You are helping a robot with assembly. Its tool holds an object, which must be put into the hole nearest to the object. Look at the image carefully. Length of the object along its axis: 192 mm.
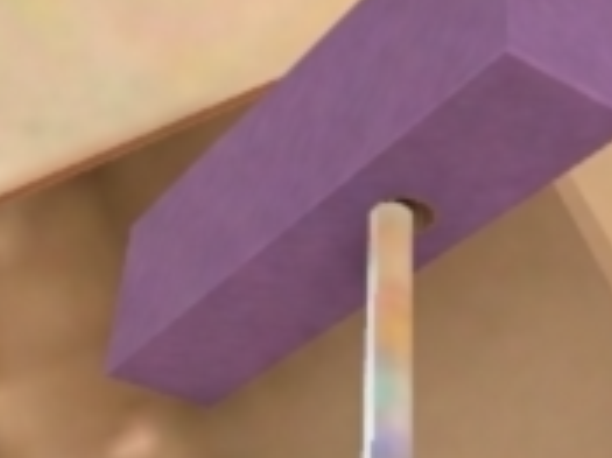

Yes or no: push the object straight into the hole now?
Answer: No. Tilt the object's rear end 8° away from the camera, pivoting on its leading end. Shift the object 2 mm right and 3 mm away from the camera. Then slide it straight in.
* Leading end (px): (391, 208)
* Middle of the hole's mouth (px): (403, 216)
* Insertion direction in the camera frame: [0.05, -0.82, 0.57]
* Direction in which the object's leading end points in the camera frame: [0.04, -0.74, 0.67]

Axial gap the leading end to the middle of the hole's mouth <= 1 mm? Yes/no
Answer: Yes
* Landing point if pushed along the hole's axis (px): (391, 205)
